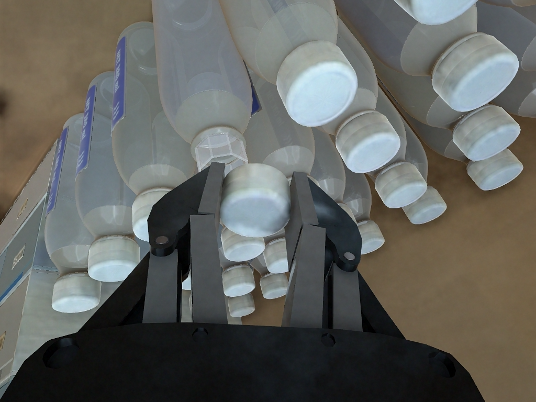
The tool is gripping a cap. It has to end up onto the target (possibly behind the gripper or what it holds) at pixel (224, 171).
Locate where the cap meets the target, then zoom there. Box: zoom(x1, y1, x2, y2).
zoom(130, 100, 320, 290)
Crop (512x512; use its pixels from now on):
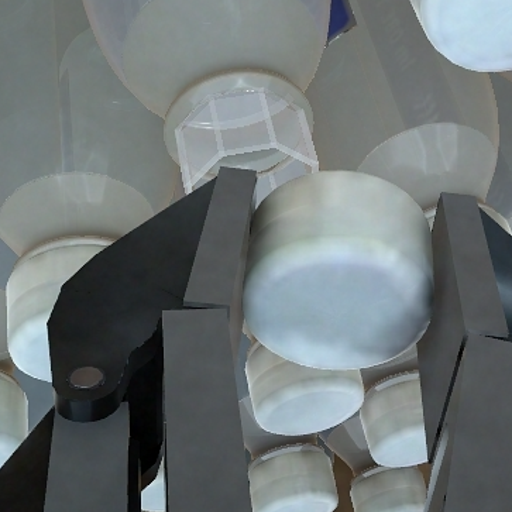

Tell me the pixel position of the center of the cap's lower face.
[340, 239]

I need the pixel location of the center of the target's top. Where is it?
[254, 192]

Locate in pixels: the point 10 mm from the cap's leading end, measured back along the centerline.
[338, 280]

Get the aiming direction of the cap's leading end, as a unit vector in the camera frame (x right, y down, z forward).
[0.00, -0.72, 0.69]

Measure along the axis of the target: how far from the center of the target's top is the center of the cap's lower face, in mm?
16.8 mm

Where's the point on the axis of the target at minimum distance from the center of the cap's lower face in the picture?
[270, 263]

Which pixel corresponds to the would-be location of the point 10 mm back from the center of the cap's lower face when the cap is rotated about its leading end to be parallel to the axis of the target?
[353, 285]

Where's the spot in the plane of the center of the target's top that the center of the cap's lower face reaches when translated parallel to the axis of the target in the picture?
[320, 169]

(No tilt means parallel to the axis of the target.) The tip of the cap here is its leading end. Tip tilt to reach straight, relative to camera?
11° toward the camera.

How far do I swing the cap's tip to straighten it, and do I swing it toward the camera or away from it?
11°, toward the camera

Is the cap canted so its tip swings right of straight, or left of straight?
Right

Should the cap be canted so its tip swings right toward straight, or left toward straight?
Left

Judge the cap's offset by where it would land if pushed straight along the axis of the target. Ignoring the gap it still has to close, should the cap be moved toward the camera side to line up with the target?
No

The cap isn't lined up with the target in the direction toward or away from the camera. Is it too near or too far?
Too near
